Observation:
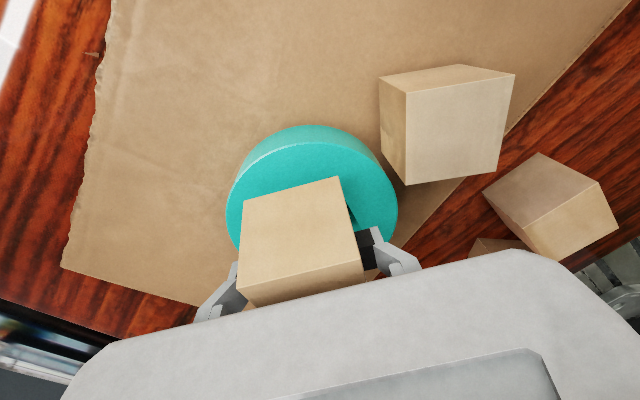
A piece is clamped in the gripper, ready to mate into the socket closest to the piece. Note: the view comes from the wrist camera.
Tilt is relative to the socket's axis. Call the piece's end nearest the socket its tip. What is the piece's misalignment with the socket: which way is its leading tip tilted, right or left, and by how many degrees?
Left, 4.0 degrees
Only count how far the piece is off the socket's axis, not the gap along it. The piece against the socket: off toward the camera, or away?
toward the camera
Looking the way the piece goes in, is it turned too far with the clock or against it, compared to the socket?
With it
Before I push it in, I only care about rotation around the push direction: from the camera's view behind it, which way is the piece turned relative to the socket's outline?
Clockwise
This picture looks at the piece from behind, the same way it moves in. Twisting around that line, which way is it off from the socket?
Clockwise.
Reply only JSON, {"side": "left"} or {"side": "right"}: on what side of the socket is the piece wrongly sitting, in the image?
{"side": "left"}
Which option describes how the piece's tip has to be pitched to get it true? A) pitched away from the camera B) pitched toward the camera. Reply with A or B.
A
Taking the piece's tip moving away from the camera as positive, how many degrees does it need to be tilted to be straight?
14.7°
